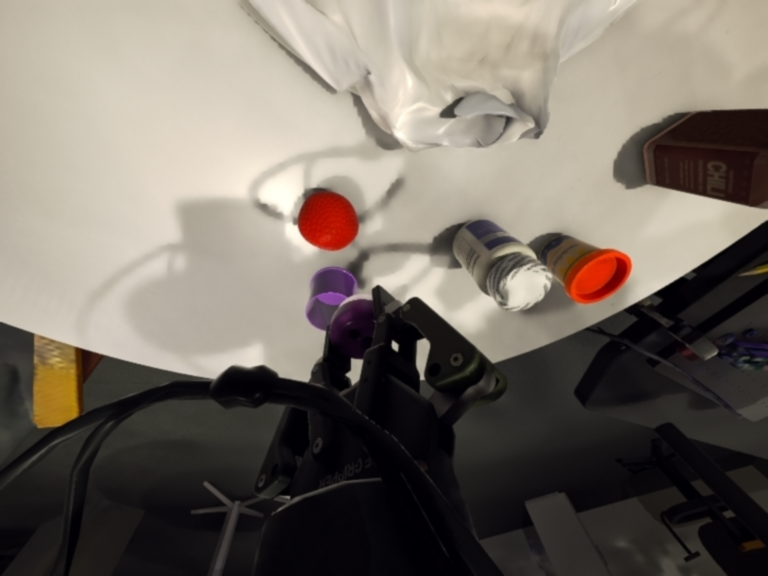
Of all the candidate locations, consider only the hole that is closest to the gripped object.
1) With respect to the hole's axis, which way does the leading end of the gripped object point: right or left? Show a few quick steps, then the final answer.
Leading end at x=362, y=315
20 mm back along its center line: x=362, y=332
If it were straight, that would be at x=363, y=333
The difference has a component of 1.8 px left
At about 1.4 px/mm, that's 1.8 / 1.4 = 1.3 mm
Its rear end leans asin(1.3 / 20) = 4° that way, so its leading end points right
Answer: right

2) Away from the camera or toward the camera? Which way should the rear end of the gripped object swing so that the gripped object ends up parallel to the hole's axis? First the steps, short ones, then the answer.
If it were straight, the gripped object would be seen about 39° from end-on
It's seen about 36° from end-on
Its rear end leans 39 - 36 = 3° toward the camera, so its leading end points away from the camera
Answer: away

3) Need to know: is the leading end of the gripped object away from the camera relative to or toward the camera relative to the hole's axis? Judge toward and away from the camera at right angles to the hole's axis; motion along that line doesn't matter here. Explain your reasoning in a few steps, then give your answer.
Leading end at x=362, y=315, hole at x=331, y=313
Gap along the axis ≈ 21.1 mm
Pushed straight in, it lands at x=362, y=300
Its miss has a component of 13.5 px toward the camera
Scale that way ≈ 0.93 px/mm
Offset = 13.5 / 0.93 = 14.5 mm
Answer: toward

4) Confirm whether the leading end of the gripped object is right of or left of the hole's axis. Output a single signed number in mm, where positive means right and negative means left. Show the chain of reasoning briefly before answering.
Leading end at x=362, y=315, hole at x=331, y=313
Gap along the axis ≈ 21.1 mm
Pushed straight in, it lands at x=362, y=300
Its miss has a component of 30.2 px right
Scale that way ≈ 1.18 px/mm
Offset = 30.2 / 1.18 = 25.6 mm
Answer: 25.6

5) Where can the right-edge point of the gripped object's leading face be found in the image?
x=388, y=317

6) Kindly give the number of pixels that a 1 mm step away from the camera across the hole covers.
0.9

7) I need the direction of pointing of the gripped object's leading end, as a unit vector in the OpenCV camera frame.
[-0.05, -0.49, 0.87]

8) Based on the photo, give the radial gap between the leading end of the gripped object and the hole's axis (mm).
29.5
